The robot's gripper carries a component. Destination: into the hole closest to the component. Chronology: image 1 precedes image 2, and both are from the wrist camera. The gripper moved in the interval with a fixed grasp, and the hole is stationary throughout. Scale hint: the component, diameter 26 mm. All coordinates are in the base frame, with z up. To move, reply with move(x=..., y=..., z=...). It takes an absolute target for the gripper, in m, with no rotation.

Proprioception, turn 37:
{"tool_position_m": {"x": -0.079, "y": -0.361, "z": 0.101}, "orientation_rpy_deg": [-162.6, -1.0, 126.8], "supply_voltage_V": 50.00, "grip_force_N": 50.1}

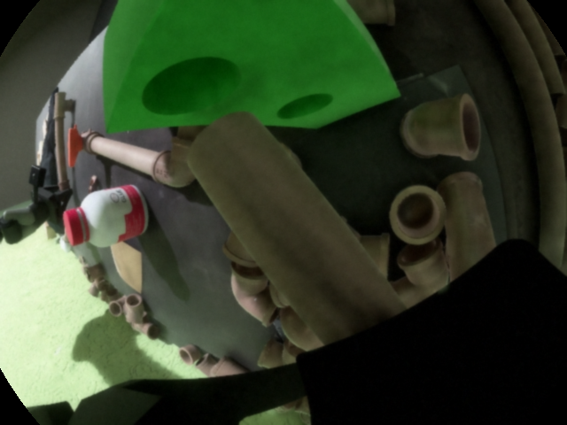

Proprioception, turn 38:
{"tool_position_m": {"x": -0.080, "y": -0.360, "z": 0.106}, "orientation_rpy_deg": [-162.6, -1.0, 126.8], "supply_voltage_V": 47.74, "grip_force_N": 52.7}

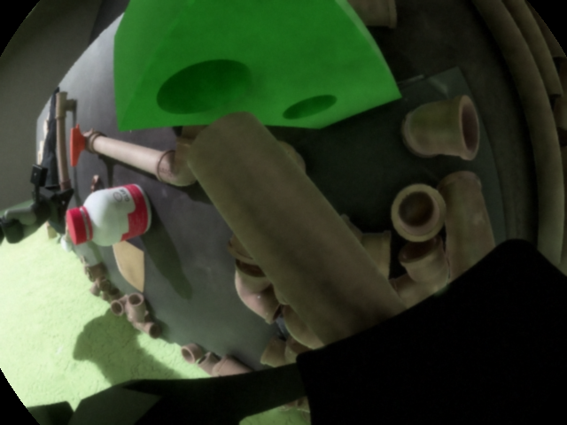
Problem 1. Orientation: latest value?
[-162.6, -1.0, 126.8]
